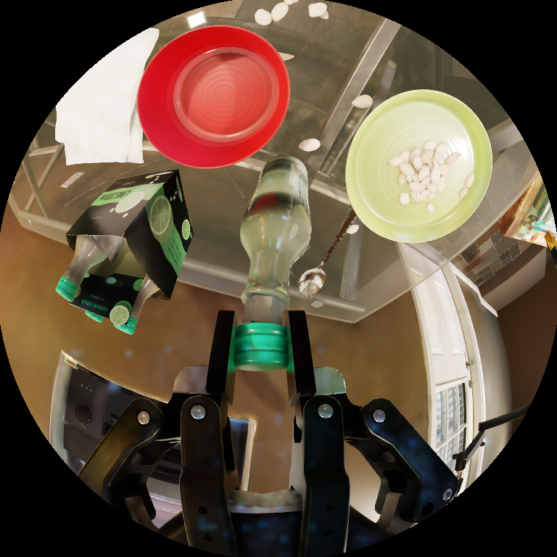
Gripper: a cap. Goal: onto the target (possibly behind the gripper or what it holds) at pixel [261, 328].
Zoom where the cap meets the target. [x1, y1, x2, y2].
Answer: [210, 280, 320, 390]
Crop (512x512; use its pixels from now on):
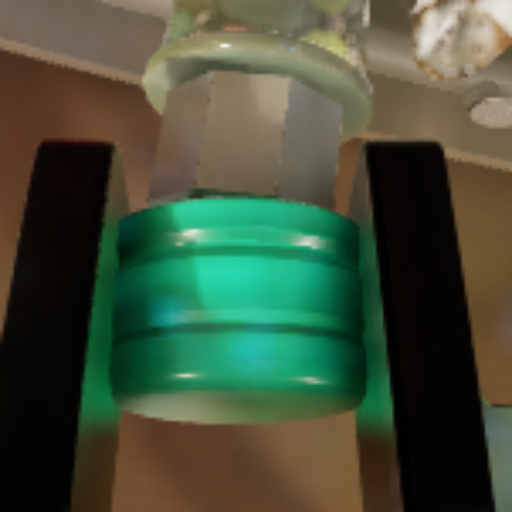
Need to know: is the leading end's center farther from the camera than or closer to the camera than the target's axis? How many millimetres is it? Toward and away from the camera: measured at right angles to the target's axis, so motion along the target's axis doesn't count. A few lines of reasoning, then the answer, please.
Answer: Leading end at [236, 242], target at [241, 224]
Gap along the axis ≈ 3.7 mm
Pushed straight on, it lands at [241, 207]
Its miss has a component of 16.8 px closer to the camera
Scale that way ≈ 3.18 px/mm
Offset = 16.8 / 3.18 = 5.3 mm
Final answer: closer, 5.3 mm
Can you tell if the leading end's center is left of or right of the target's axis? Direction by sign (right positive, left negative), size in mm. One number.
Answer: -0.3
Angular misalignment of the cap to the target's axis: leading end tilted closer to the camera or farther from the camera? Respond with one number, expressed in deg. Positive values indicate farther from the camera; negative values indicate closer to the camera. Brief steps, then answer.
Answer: Leading end at [236, 242]
10 mm back along its center line: [237, 340]
If it were straight, that would be at [223, 340]
The difference has a component of 0.5 px closer to the camera
At about 2.04 px/mm, that's 0.5 / 2.04 = 0.2 mm
Its tail end leans asin(0.2 / 10) = 1° that way, so its leading end points farther from the camera
Final answer: 1
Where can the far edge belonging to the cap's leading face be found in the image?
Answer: [232, 279]
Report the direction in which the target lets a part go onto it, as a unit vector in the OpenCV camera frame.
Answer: [0.09, -0.82, 0.56]
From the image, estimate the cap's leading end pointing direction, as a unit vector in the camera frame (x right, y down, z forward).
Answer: [-0.04, -0.82, 0.57]
